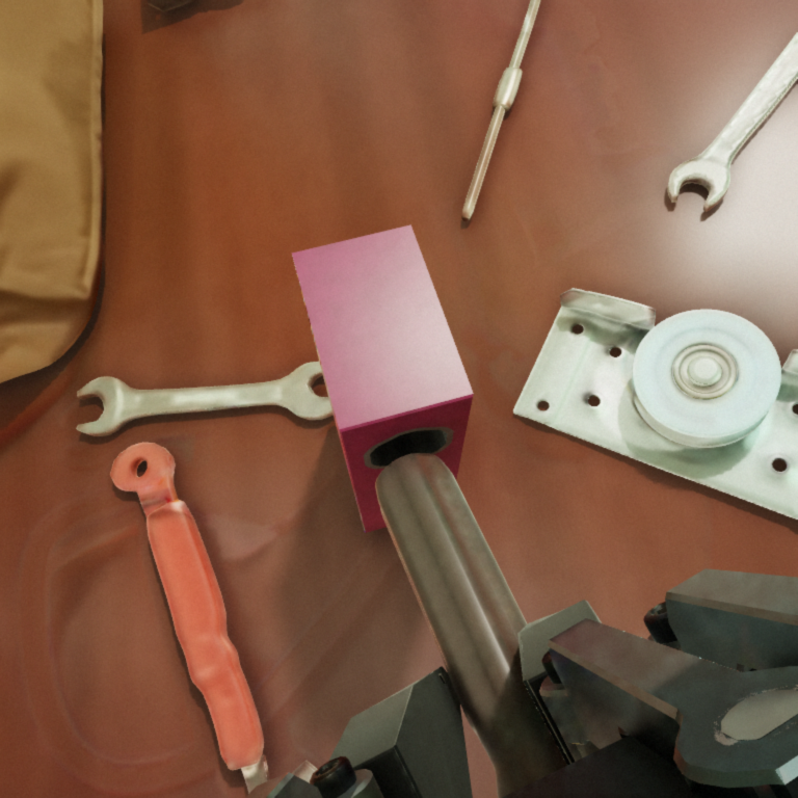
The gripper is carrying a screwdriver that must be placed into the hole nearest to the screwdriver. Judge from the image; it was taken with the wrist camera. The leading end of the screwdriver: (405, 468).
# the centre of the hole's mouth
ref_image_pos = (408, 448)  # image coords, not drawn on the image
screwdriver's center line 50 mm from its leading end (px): (487, 649)
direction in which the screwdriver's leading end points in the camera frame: [-0.34, -0.69, 0.64]
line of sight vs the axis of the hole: 70°
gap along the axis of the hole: 6.1 mm
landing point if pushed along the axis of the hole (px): (398, 447)
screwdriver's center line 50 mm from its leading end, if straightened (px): (466, 669)
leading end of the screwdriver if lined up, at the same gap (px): (415, 469)
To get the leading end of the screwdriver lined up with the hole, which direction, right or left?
right
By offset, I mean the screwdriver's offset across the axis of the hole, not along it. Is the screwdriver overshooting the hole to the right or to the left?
left
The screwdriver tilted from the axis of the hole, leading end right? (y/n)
no
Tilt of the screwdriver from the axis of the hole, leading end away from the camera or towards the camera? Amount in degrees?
away, 16°
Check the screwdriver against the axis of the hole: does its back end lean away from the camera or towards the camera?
towards
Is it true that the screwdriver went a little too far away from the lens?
No
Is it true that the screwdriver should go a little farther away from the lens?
Yes
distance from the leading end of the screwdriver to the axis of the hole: 3.8 mm
